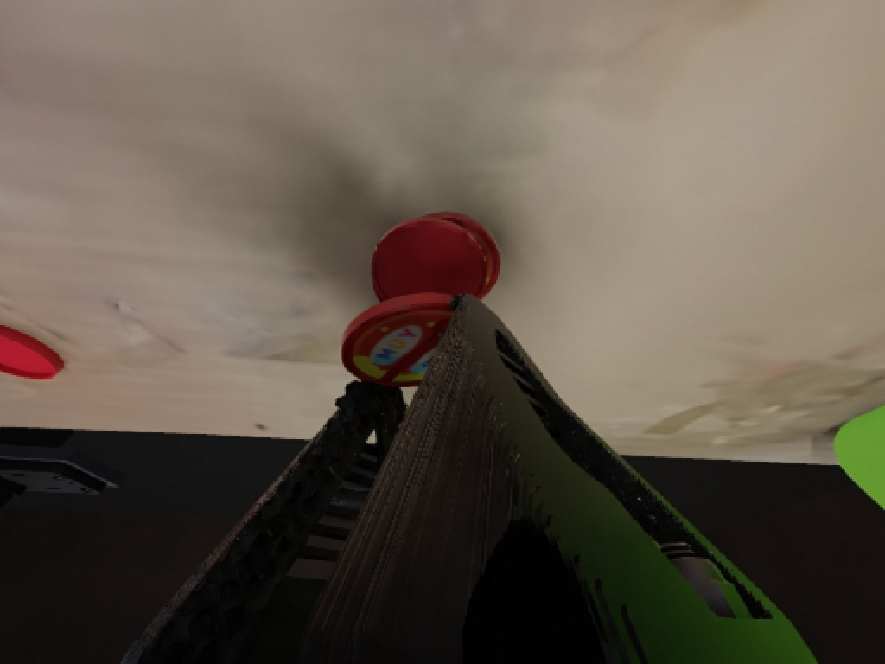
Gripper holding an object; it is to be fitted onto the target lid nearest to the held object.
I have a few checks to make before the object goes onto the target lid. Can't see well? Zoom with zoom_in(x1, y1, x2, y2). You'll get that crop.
zoom_in(290, 140, 570, 420)
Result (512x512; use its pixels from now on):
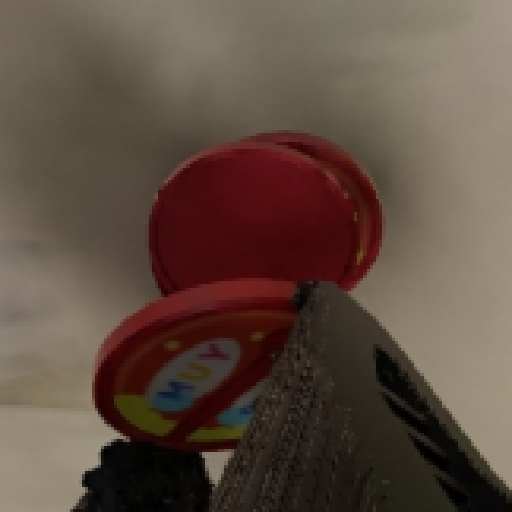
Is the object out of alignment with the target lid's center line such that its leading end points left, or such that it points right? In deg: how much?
left, 13°
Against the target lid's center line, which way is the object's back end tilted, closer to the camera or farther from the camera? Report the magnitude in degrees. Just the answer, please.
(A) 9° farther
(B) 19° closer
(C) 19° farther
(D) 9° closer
A
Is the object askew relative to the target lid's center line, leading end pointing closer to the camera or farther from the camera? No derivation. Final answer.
closer
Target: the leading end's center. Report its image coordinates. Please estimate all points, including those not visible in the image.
(232, 372)
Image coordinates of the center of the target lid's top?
(253, 251)
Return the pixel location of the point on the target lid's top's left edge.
(146, 240)
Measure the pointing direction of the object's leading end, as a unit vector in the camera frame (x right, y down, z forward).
[-0.20, -0.80, 0.57]
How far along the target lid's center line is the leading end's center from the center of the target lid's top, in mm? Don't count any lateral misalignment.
37.4 mm
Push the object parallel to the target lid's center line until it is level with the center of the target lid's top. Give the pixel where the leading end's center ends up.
(244, 259)
